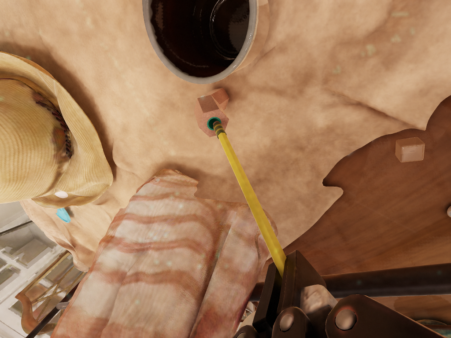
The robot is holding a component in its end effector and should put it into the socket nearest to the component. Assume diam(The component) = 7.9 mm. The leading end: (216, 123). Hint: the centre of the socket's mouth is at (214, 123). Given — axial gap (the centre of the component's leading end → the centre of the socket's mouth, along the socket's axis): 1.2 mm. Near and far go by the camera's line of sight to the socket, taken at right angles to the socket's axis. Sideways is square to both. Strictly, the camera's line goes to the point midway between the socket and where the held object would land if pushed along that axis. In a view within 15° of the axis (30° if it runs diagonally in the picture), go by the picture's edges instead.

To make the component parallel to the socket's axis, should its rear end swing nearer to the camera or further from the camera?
Nearer

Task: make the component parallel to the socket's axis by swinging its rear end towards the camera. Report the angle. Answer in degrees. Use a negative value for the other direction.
11.3

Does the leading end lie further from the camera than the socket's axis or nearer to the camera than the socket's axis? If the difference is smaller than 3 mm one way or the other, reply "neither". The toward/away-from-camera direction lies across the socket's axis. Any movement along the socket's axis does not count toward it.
neither
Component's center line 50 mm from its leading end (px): (235, 163)
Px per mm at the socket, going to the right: 1.1
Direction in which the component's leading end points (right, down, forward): [-0.30, -0.72, 0.63]
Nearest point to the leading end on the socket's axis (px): (214, 124)
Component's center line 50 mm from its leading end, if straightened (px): (231, 154)
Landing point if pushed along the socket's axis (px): (215, 122)
